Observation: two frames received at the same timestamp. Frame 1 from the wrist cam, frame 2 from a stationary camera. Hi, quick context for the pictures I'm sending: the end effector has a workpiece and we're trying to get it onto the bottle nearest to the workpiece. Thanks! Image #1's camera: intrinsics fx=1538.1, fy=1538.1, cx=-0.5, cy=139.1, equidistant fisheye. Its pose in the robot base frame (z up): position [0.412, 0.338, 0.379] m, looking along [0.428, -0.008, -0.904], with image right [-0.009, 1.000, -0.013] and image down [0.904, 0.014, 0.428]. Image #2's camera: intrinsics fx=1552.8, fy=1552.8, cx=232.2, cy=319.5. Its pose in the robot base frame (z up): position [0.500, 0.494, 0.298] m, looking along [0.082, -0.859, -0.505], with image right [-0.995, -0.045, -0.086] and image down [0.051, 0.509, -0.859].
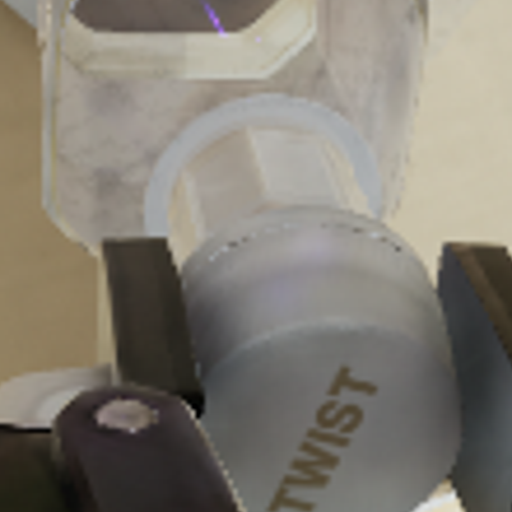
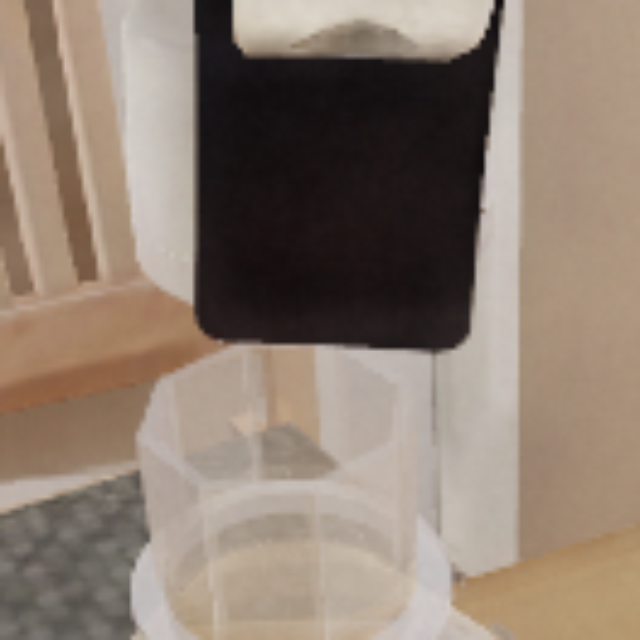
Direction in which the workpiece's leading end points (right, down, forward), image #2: [0.10, 0.87, 0.49]

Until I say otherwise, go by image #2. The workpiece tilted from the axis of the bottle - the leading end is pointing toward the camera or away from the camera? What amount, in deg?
Toward, 1°

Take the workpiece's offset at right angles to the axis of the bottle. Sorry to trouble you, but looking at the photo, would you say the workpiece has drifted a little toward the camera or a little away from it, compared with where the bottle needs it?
away
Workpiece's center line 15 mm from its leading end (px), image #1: (316, 408)
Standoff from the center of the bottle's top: 18 mm
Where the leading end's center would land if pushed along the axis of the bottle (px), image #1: (274, 251)
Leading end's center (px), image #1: (297, 330)
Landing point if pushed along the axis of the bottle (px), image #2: (324, 397)

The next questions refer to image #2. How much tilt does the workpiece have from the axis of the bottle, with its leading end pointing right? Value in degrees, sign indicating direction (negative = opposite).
1
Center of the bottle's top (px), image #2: (275, 409)
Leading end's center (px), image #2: (313, 230)
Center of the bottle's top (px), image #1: (285, 284)
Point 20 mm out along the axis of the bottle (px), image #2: (259, 220)

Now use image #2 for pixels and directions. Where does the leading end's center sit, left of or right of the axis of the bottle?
Right

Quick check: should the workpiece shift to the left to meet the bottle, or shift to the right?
It should shift to the left.
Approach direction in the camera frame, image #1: [0.01, -0.43, 0.90]
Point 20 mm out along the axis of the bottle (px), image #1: (310, 374)

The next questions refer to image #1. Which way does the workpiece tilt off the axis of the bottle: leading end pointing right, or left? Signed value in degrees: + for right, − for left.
1

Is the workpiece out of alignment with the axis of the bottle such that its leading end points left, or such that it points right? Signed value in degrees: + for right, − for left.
1

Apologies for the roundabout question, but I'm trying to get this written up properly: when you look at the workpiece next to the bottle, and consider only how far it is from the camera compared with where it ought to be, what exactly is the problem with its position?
It's too close to the camera
